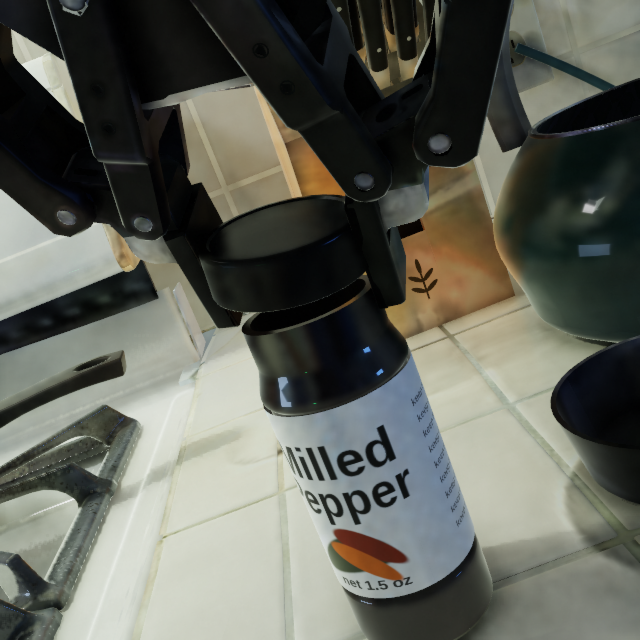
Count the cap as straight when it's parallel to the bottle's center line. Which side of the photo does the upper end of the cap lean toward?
The right.

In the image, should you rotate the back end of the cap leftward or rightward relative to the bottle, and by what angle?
Leftward, 5.5°

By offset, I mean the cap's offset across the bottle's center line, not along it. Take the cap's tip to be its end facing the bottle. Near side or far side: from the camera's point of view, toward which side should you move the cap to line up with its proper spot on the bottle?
Far side

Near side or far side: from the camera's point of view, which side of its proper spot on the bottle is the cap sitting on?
Near side

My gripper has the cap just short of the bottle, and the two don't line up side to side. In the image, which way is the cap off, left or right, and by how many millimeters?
Left, 0.7 mm

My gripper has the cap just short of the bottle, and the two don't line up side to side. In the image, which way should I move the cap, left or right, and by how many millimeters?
Right, 0.7 mm

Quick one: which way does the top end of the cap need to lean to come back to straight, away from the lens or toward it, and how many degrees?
Away from the lens, 10.7°
